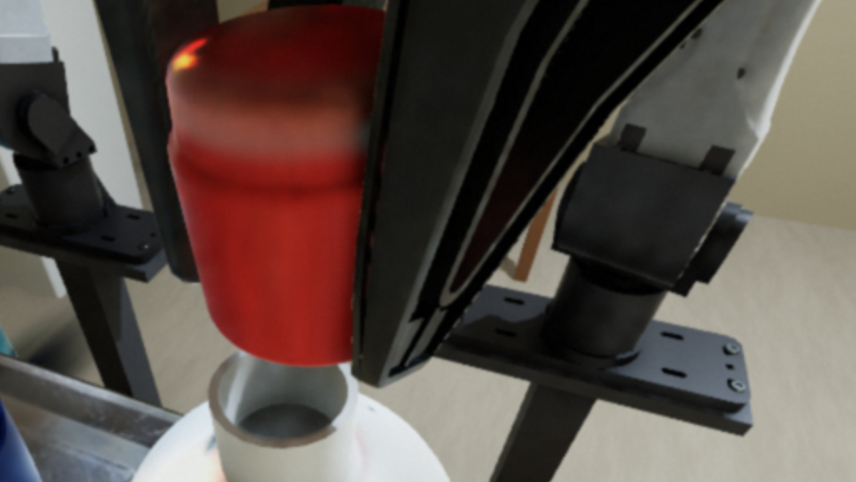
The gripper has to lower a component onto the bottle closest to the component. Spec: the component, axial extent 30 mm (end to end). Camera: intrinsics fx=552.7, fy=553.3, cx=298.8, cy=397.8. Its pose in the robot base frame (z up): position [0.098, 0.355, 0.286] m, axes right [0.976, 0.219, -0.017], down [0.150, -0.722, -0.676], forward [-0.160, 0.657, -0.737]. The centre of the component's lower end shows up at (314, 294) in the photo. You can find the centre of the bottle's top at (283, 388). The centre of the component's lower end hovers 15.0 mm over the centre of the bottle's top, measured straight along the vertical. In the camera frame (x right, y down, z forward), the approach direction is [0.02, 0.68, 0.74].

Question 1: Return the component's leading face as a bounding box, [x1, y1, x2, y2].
[209, 233, 422, 373]

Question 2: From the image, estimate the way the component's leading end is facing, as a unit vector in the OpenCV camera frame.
[0.07, 0.63, 0.77]

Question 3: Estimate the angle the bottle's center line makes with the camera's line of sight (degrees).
44°

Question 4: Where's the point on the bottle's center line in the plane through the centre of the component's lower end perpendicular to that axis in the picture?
(278, 308)

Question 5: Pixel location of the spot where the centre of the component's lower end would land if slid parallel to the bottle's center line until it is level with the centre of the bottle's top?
(314, 375)

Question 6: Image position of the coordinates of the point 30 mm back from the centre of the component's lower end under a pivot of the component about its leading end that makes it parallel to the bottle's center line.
(315, 29)

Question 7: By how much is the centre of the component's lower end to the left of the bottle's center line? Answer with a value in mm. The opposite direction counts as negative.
-4.7

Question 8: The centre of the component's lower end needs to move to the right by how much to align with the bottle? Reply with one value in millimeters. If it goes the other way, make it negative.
-4.7

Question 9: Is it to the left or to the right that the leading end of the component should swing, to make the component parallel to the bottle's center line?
Left

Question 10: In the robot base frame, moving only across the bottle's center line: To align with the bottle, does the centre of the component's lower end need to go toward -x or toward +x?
-x

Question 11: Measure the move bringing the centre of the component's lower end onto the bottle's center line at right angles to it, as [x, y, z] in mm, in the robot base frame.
[-4.0, -3.7, 0.0]

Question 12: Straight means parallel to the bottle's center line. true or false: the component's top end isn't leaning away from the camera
true

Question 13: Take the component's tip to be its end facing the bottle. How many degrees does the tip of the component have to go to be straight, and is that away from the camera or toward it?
3°, toward the camera

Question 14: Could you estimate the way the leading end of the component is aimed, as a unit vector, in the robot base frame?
[0.04, 0.07, -1.00]

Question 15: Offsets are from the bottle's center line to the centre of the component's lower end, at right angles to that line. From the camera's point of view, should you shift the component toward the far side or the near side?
The near side

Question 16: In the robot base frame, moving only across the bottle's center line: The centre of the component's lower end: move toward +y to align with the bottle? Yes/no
No
